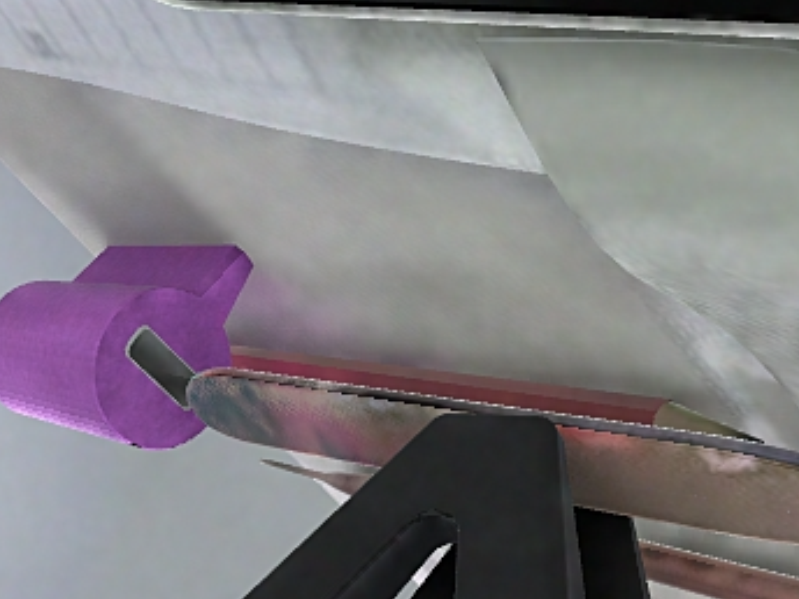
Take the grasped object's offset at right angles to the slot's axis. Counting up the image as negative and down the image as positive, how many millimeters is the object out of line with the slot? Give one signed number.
+3.7 mm

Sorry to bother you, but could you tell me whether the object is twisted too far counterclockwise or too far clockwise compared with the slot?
Clockwise

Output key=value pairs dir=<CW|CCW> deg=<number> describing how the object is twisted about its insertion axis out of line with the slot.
dir=CW deg=23

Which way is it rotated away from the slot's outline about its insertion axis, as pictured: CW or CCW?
CW

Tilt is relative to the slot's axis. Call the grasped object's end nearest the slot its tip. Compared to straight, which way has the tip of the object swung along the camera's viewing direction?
Toward the camera

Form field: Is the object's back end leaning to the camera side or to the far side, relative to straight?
The back end leans 7° to the far side.

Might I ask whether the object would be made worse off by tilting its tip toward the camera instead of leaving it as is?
Yes

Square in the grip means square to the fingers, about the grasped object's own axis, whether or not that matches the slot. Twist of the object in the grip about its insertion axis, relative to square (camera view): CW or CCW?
CW

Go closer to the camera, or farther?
Closer.

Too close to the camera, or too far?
Too far.

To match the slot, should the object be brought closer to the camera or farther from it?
Closer
